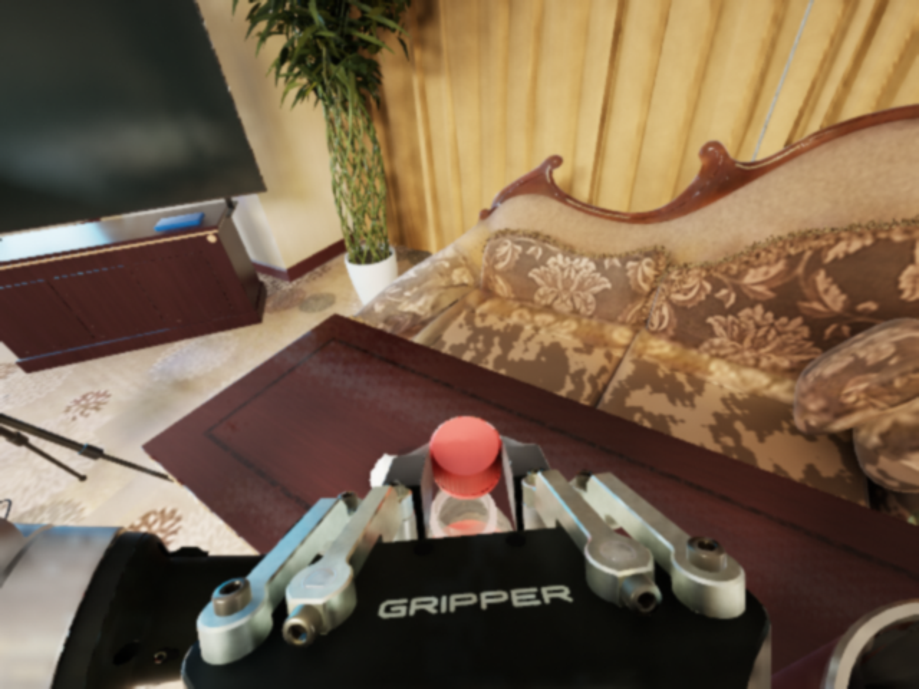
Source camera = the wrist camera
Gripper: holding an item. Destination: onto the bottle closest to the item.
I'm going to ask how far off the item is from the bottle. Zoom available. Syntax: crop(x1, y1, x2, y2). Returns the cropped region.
crop(350, 360, 560, 570)
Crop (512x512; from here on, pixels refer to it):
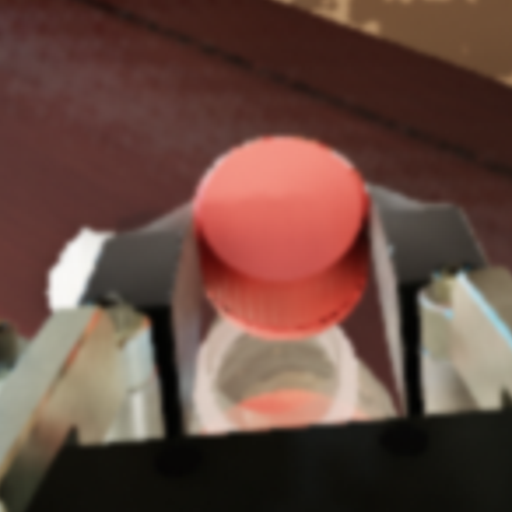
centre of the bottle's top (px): (275, 375)
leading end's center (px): (284, 257)
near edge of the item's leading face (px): (295, 340)
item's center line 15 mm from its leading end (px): (281, 212)
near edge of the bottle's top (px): (284, 460)
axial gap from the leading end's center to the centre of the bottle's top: 30.7 mm
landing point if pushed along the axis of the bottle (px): (293, 346)
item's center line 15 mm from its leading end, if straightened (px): (279, 206)
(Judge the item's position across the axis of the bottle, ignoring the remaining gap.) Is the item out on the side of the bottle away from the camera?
Yes
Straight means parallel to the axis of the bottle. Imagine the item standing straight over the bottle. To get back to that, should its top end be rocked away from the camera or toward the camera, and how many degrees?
Away from the camera, 5 degrees.
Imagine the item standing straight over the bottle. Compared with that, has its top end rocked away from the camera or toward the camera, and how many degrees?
Toward the camera, 5 degrees.
